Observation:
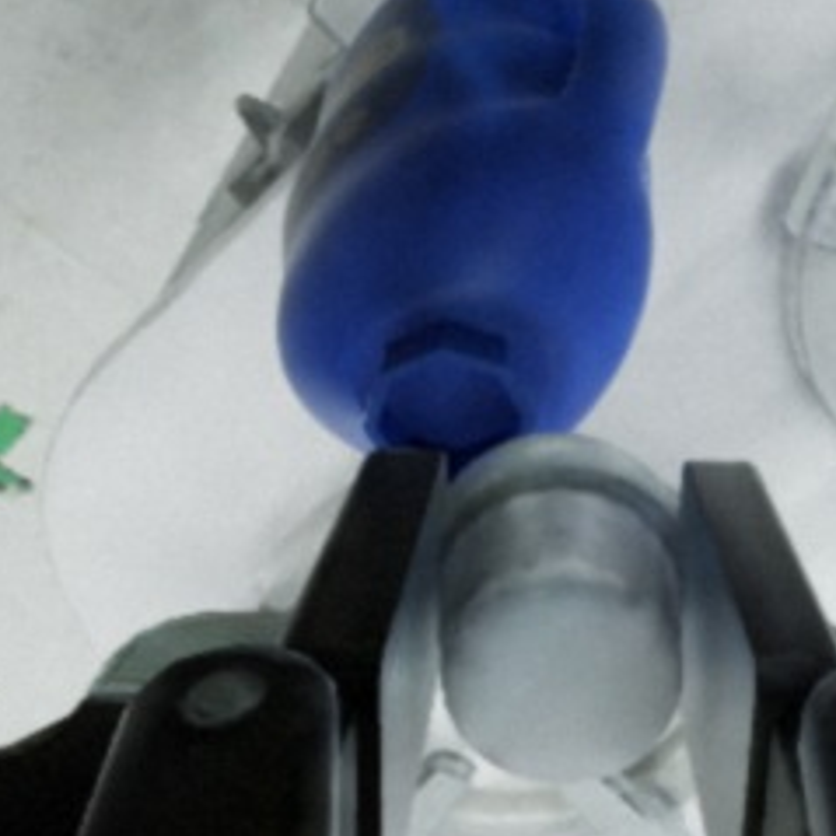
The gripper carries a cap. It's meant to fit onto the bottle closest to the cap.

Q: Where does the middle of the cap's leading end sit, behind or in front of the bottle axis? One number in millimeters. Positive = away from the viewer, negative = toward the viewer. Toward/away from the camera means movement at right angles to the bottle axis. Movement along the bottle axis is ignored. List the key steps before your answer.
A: Leading end at x=557, y=548, bottle at x=449, y=424
Gap along the axis ≈ 22.4 mm
Pushed straight on, it lands at x=551, y=418
Its miss has a component of 8.1 px toward the viewer
Scale that way ≈ 7.32 px/mm
Offset = 8.1 / 7.32 = 1.1 mm
Answer: -1.1
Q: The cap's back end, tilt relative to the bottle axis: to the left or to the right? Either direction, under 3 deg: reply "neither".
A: neither
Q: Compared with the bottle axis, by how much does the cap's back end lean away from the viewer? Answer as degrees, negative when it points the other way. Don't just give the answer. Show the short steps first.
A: Leading end at x=557, y=548
20 mm back along its center line: x=561, y=660
If it were straight, that would be at x=564, y=709
The difference has a component of 43.1 px toward the viewer
At about 8.81 px/mm, that's 43.1 / 8.81 = 4.9 mm
Its back end leans asin(4.9 / 20) = 14° that way, so its leading end points away from the viewer
Answer: -14
